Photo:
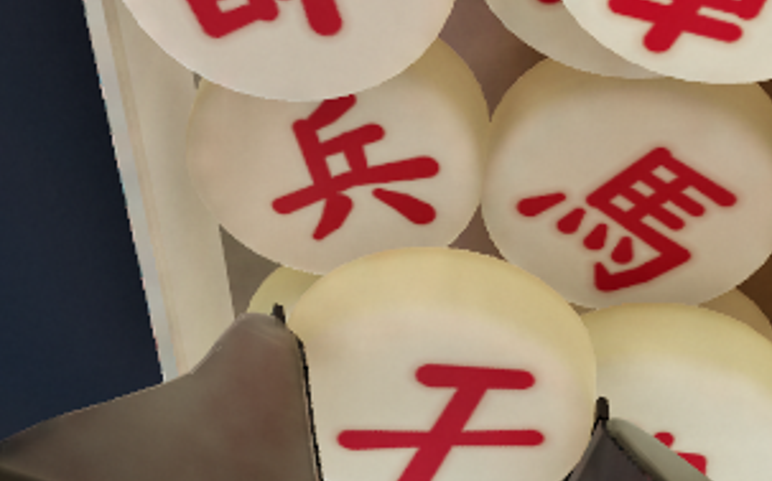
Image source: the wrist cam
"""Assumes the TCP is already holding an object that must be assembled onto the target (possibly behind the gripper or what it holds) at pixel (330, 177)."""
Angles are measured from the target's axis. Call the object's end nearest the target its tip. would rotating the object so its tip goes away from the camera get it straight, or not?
yes
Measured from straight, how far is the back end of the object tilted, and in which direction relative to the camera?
2°, away from the camera
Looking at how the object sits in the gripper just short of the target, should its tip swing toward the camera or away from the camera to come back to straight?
Its tip should swing 2° away from the camera.
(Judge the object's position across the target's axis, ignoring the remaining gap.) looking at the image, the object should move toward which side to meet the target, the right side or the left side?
the left side
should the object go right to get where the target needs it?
no
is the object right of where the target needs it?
yes
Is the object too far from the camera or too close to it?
Too far from the camera, by 7.3 mm.
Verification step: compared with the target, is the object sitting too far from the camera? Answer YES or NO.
YES
